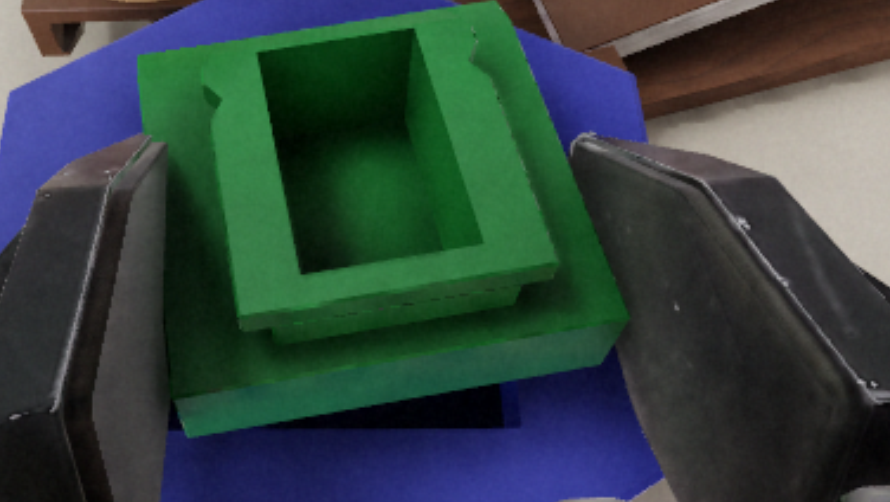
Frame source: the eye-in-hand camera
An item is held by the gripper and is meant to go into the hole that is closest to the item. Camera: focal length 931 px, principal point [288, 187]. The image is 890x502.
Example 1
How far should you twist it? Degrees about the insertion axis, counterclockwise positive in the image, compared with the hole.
-10

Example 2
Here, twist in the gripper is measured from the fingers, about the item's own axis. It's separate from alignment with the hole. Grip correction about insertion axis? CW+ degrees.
+8°

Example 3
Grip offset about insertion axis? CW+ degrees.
-8°

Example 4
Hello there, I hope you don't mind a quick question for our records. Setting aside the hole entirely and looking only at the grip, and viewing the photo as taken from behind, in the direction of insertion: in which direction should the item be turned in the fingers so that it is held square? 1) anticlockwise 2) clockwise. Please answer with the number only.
2

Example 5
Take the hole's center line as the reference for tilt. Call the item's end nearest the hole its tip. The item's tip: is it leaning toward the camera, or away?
toward

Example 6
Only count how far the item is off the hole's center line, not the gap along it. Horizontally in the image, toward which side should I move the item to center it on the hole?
The left.

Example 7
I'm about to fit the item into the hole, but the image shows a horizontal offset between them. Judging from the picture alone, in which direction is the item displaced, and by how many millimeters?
Right, 4.7 mm.
